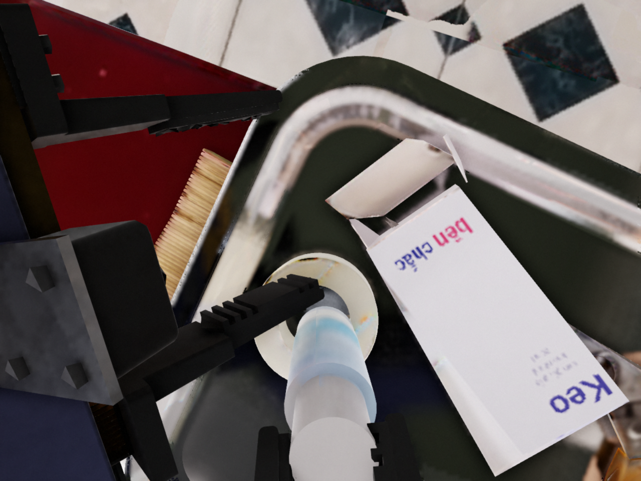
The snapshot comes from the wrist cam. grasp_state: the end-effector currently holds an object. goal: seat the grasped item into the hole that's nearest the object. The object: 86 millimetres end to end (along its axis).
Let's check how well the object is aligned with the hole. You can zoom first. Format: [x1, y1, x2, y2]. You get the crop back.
[210, 270, 410, 470]
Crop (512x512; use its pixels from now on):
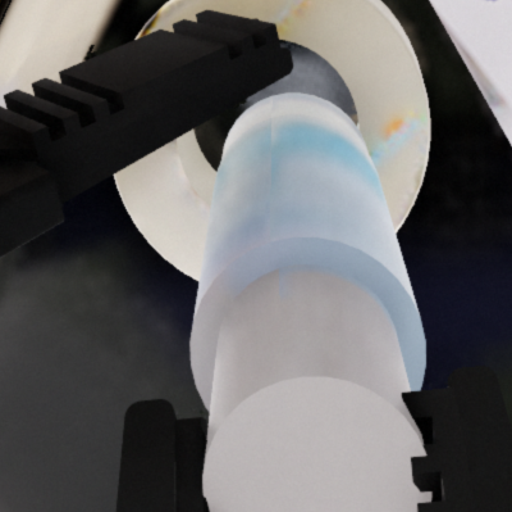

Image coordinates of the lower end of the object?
(295, 165)

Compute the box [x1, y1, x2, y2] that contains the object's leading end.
[222, 93, 369, 237]

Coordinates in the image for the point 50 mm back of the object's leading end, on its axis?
(304, 298)

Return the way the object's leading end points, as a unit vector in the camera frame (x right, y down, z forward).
[-0.01, -0.07, 1.00]

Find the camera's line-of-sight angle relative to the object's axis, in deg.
15 deg

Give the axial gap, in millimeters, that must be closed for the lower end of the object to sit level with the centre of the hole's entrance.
Unclear from nearly end-on: probably 0 to 10 mm. A side view would settle it.

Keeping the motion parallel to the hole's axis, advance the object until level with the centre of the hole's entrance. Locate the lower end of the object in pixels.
(296, 160)

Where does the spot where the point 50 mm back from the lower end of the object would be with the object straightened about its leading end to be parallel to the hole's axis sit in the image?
(271, 293)

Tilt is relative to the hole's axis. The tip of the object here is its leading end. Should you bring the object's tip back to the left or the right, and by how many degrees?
The right, 4°

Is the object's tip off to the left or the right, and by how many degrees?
The left, 4°

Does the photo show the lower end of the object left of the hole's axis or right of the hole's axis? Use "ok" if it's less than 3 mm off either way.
Right

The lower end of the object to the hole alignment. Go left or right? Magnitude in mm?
Left, 4 mm

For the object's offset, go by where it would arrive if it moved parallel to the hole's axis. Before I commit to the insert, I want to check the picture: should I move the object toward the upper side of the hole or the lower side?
Move it toward the upper side in the picture.

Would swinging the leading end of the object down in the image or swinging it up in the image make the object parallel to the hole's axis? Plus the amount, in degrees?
Down, 1 deg

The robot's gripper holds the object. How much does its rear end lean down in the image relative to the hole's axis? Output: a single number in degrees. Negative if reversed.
1
